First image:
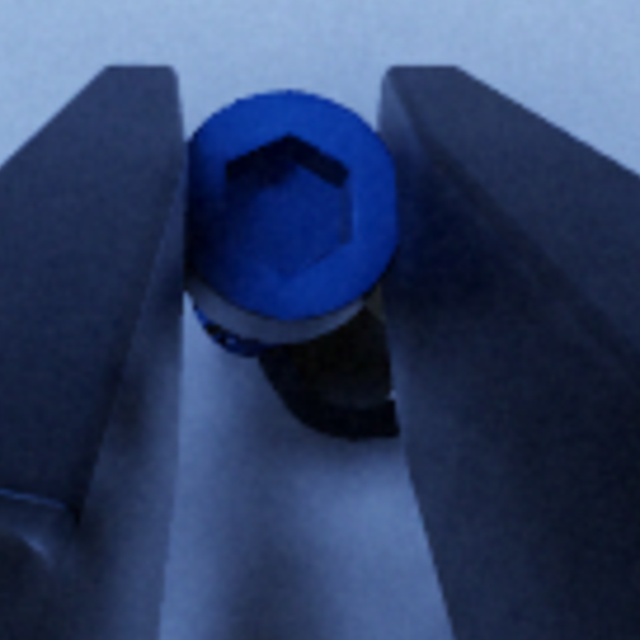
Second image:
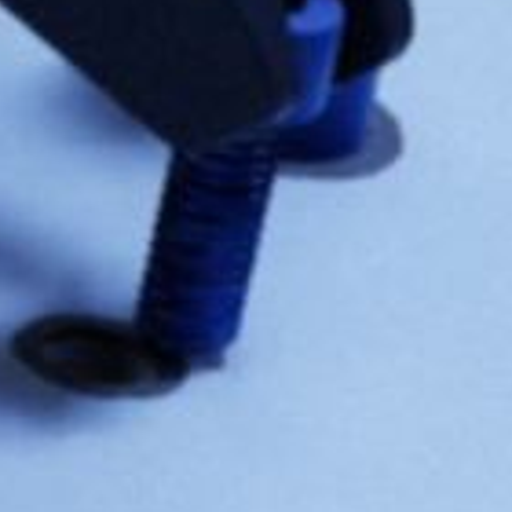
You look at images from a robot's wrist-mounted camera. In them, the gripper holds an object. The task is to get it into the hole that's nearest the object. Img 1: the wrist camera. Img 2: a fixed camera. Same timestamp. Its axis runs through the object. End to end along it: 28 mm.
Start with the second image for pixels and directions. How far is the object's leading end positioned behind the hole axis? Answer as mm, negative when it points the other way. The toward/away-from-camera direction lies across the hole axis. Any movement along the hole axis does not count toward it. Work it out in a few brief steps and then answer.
Lower end at (185, 330), hole at (100, 355)
Gap along the axis ≈ 1.1 mm
Pushed straight in, it lands at (182, 343)
Its miss has a component of 29.3 px away from the viewer
Scale that way ≈ 6.05 px/mm
Offset = 29.3 / 6.05 = 4.8 mm
Final answer: 4.8

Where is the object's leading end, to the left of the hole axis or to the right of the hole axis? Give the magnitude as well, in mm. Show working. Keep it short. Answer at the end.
Lower end at (185, 330), hole at (100, 355)
Gap along the axis ≈ 1.1 mm
Pushed straight in, it lands at (182, 343)
Its miss has a component of 77.1 px to the right
Scale that way ≈ 13.37 px/mm
Offset = 77.1 / 13.37 = 5.8 mm
Final answer: right, 5.8 mm

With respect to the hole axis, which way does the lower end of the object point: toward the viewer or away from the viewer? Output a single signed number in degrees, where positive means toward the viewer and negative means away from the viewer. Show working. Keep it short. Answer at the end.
Lower end at (185, 330)
10 mm back along its center line: (211, 212)
If it were straight, that would be at (210, 212)
The difference has a component of 0.3 px away from the viewer
At about 5.8 px/mm, that's 0.3 / 5.8 = 0.1 mm
Its tail end leans asin(0.1 / 10) = 1° that way, so its lower end points toward the viewer
Final answer: 1

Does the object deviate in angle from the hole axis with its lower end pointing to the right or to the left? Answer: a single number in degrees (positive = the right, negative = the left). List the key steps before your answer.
Lower end at (185, 330)
10 mm back along its center line: (211, 212)
If it were straight, that would be at (210, 212)
The difference has a component of 1.2 px to the right
At about 13.42 px/mm, that's 1.2 / 13.42 = 0.1 mm
Its tail end leans asin(0.1 / 10) = 1° that way, so its lower end points to the left
Final answer: -1
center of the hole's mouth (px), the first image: (354, 341)
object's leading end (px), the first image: (250, 295)
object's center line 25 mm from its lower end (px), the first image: (283, 214)
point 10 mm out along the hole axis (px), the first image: (375, 317)
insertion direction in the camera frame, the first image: [-0.01, 0.34, 0.94]
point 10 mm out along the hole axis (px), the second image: (125, 237)
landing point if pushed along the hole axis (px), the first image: (249, 298)

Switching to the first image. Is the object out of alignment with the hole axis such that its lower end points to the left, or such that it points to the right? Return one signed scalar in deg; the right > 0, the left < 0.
1
